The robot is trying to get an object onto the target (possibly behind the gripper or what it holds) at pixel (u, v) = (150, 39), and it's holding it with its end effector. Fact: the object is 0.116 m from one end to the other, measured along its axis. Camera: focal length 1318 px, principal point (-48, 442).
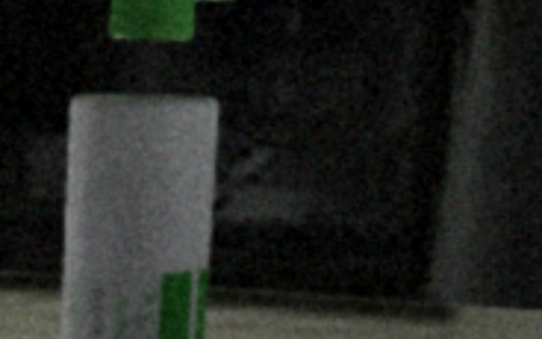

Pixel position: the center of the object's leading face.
(144, 96)
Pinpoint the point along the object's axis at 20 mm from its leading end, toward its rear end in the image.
(135, 269)
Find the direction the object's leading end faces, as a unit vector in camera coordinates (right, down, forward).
[0.01, -0.96, -0.29]
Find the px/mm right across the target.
8.6
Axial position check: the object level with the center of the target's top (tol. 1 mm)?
No
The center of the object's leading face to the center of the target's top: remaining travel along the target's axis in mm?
6.3 mm
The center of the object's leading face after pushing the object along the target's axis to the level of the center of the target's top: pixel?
(148, 39)
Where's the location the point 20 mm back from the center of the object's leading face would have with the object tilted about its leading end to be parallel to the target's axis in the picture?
(132, 269)
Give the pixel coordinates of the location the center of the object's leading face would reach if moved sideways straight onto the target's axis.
(146, 95)
